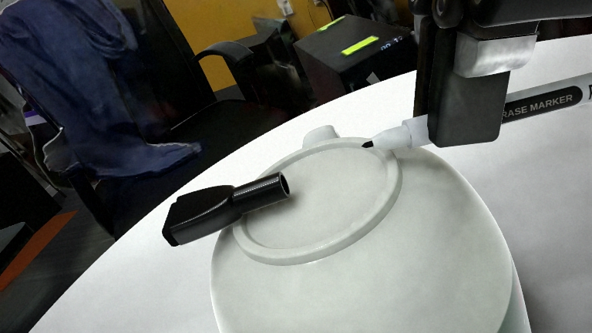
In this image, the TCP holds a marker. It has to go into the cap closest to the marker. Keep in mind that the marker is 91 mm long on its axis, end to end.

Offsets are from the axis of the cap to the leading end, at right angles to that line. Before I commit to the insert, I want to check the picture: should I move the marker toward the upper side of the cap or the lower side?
Move it toward the lower side in the picture.
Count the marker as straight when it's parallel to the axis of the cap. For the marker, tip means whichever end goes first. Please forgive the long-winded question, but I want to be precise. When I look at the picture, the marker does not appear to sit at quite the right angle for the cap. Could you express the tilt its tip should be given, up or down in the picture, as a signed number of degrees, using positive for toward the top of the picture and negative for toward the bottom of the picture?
-6°
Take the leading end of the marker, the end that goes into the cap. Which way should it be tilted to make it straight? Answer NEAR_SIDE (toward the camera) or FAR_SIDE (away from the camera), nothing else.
FAR_SIDE
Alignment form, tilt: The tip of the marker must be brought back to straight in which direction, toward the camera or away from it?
The tip must be brought back 12° away from the camera.
